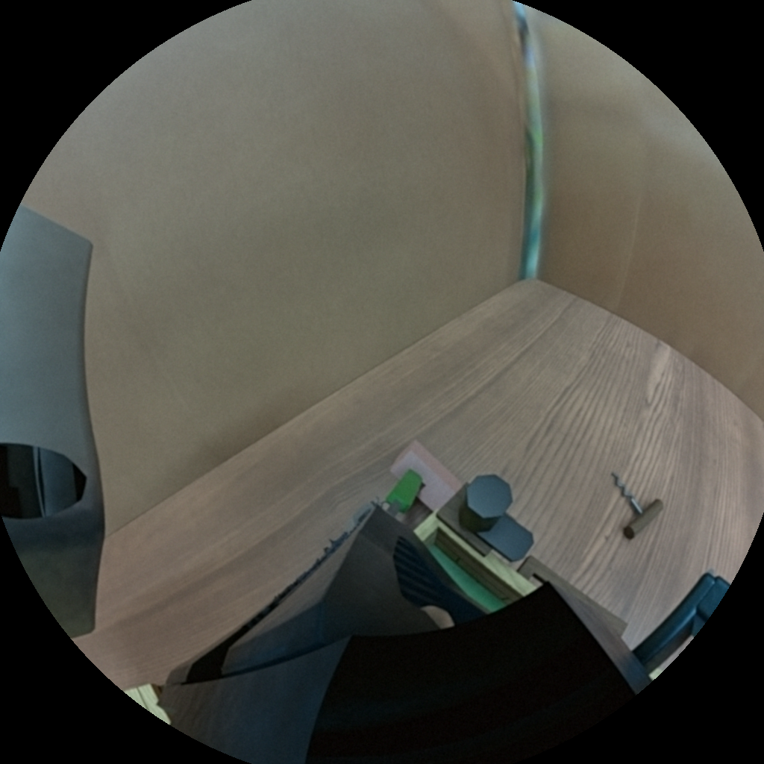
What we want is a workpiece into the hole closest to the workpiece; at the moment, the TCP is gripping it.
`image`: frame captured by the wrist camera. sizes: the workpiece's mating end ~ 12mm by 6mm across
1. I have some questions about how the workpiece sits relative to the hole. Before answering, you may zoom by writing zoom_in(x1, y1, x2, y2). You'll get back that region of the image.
zoom_in(360, 430, 460, 530)
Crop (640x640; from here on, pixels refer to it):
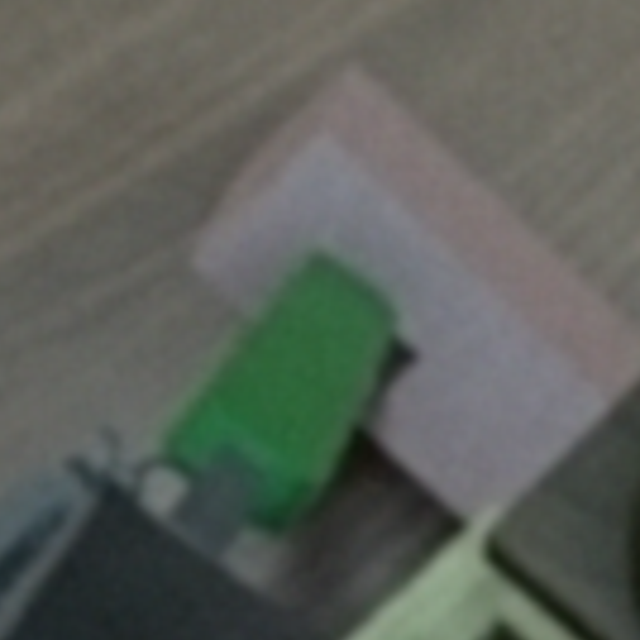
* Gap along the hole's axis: 4 mm
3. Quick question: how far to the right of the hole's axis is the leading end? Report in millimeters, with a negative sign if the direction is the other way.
-2
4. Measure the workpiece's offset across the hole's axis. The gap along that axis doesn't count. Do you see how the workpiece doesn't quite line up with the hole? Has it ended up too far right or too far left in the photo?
It's ended up too far left.
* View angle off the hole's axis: 18°
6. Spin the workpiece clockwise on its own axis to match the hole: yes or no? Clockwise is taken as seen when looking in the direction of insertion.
Yes
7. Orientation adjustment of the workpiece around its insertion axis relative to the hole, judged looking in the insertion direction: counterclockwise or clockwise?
clockwise
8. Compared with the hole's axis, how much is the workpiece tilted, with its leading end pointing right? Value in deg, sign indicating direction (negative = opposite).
+4
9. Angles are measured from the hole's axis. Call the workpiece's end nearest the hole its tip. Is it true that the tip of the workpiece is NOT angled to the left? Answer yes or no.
yes
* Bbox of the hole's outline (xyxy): [288, 276, 422, 401]
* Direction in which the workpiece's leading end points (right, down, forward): [0.24, 0.11, 0.96]
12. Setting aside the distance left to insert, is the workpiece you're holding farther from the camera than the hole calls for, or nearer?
Nearer
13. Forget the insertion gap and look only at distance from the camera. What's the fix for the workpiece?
Move it away from the camera.
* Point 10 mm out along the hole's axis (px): [349, 367]
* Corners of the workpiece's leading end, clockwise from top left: [324, 247], [397, 303], [363, 345], [290, 289]
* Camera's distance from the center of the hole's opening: 20.1 cm
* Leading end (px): [343, 296]
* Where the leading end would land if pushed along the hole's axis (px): [346, 287]
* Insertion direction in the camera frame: [0.18, 0.05, 0.98]
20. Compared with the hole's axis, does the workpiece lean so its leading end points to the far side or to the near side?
Far side
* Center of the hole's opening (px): [355, 339]
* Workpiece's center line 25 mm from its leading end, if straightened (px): [325, 368]
